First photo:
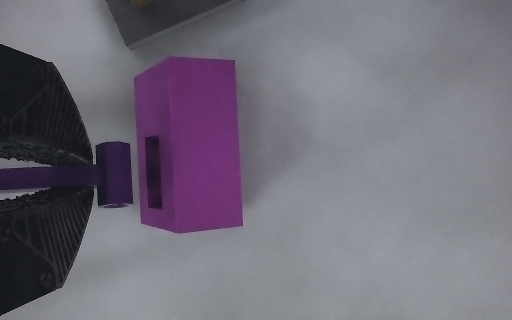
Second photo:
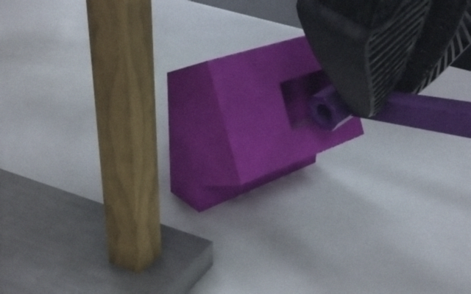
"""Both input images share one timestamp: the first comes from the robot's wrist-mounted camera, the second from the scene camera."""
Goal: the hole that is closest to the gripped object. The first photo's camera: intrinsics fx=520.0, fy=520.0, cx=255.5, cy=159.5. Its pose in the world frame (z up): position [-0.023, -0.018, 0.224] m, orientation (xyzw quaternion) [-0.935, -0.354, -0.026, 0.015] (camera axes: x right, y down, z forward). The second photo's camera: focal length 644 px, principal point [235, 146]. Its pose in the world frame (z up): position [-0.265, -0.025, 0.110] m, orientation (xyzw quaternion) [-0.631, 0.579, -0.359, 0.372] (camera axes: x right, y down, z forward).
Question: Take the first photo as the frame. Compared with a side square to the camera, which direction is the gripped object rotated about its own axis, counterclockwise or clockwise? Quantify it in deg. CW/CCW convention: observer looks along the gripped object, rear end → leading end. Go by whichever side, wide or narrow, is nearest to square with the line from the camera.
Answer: 11 deg counterclockwise

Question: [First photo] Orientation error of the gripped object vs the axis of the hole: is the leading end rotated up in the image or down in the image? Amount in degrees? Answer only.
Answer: 0 deg

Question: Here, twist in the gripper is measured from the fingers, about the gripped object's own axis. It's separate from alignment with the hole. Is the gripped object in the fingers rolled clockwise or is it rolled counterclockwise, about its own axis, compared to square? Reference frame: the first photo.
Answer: Counterclockwise

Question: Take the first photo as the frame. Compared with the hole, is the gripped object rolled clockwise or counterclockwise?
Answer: Counterclockwise

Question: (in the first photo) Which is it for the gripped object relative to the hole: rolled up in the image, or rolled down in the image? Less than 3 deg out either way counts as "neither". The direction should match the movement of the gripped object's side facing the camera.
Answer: Up

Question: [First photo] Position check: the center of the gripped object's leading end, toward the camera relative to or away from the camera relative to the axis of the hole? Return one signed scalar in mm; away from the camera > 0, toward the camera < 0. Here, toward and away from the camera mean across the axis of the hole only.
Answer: 1.1

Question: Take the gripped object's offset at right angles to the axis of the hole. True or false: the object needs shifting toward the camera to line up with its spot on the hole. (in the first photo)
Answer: True

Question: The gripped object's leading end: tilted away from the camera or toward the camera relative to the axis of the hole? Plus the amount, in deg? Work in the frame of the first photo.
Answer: 14 deg toward
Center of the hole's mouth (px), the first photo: [153, 172]
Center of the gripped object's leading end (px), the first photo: [131, 174]
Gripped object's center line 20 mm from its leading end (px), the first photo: [77, 177]
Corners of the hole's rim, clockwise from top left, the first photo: [144, 137], [158, 134], [162, 209], [148, 207]
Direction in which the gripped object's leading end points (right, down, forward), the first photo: [0.96, -0.04, 0.26]
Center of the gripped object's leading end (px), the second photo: [330, 97]
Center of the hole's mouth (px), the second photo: [313, 97]
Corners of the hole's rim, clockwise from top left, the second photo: [278, 82], [333, 65], [344, 110], [291, 130]
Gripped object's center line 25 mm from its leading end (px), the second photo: [386, 106]
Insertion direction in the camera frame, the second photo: [-0.59, 0.06, 0.81]
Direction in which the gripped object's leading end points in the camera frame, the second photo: [-0.63, -0.18, 0.75]
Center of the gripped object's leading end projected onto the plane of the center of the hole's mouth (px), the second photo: [314, 99]
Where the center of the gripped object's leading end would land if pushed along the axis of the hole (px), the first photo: [152, 173]
